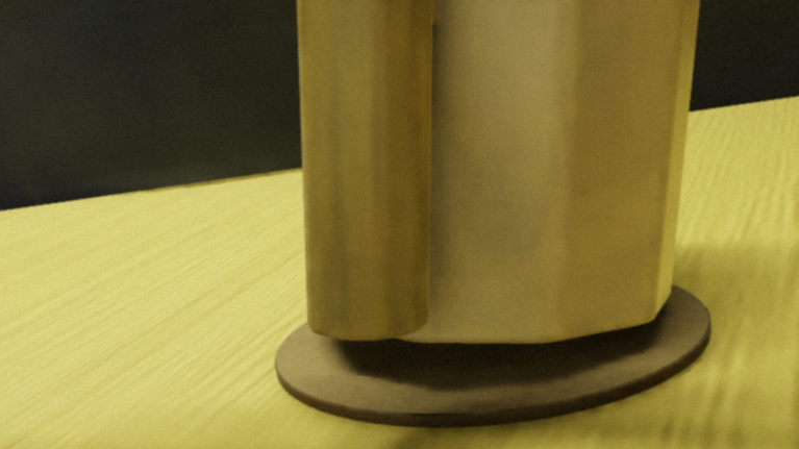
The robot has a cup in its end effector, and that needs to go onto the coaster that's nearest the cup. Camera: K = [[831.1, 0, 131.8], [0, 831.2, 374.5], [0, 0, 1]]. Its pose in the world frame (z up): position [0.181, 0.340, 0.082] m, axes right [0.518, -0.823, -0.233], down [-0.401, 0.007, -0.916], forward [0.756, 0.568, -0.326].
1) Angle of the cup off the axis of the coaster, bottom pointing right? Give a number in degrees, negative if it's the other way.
-7
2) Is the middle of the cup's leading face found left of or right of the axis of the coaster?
Right
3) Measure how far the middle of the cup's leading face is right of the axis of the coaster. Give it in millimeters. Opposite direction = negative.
2.2
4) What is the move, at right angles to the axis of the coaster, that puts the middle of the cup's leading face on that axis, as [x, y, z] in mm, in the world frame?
[0.0, 2.2, 0.0]
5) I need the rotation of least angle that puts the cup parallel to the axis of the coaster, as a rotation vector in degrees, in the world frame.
[-6, -5, 0]
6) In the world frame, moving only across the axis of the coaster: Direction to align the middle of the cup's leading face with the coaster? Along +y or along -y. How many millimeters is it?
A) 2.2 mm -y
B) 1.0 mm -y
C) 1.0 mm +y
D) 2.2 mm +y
D
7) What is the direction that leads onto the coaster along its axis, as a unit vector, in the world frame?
[0.00, 0.00, -1.00]
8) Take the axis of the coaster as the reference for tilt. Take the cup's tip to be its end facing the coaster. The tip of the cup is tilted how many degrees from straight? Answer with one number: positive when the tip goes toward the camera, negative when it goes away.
+4°
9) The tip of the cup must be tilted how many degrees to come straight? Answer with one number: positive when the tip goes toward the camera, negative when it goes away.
-4°
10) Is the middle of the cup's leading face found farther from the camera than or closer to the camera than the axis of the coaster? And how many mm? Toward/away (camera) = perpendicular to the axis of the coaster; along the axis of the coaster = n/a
0.5 mm closer
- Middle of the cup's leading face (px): (477, 297)
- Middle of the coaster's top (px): (470, 328)
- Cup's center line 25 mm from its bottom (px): (479, 197)
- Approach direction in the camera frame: [0.23, 0.92, 0.33]
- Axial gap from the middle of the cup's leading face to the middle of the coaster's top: 8.1 mm
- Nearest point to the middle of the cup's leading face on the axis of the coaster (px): (467, 298)
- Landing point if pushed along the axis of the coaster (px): (480, 327)
